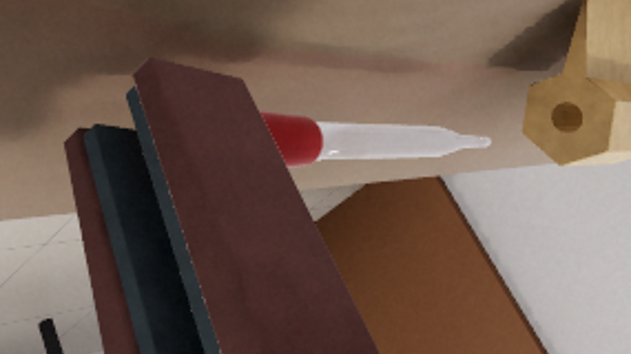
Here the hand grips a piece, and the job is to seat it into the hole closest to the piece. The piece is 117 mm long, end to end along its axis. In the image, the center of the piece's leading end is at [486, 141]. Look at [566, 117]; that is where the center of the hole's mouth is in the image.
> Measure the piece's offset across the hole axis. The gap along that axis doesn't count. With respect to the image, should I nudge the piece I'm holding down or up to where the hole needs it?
up
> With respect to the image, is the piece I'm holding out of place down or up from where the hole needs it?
down
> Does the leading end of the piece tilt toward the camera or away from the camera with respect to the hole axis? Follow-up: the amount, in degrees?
0 degrees
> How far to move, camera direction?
16.5 mm toward the camera.
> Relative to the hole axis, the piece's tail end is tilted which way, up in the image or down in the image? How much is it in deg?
0 degrees
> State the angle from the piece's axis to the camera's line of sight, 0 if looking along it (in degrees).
24 degrees
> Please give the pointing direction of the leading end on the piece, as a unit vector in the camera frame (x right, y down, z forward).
[0.68, 0.12, 0.72]
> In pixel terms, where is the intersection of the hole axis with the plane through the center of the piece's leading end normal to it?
[551, 116]
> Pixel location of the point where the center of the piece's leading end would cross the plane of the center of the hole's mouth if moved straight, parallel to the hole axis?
[503, 141]
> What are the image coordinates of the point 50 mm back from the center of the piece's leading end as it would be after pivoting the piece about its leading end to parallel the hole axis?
[383, 141]
